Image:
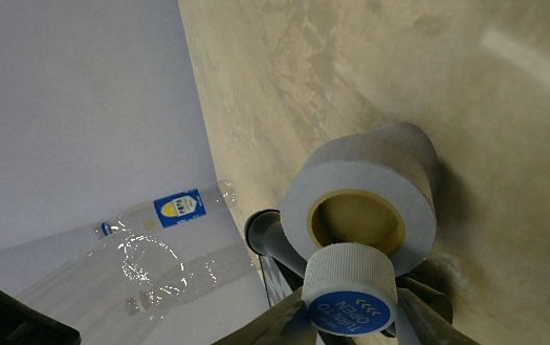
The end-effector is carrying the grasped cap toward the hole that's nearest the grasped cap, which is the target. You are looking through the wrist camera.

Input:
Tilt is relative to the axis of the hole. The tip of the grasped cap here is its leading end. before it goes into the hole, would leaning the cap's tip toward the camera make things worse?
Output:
yes
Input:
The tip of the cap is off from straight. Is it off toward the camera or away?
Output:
toward
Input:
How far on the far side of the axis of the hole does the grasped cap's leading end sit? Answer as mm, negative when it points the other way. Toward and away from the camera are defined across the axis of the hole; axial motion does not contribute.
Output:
+12
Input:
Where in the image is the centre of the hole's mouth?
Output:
(354, 230)
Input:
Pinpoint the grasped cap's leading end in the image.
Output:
(349, 271)
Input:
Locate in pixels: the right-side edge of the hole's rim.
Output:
(398, 240)
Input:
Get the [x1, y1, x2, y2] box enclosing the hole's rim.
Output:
[311, 193, 399, 261]
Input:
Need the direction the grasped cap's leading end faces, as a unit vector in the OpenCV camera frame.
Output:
[0.05, -0.58, 0.81]
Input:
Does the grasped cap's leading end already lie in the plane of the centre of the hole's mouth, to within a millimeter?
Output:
No
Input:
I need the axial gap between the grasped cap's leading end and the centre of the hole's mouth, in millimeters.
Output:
8 mm
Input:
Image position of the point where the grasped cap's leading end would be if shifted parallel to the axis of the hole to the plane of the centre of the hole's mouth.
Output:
(353, 254)
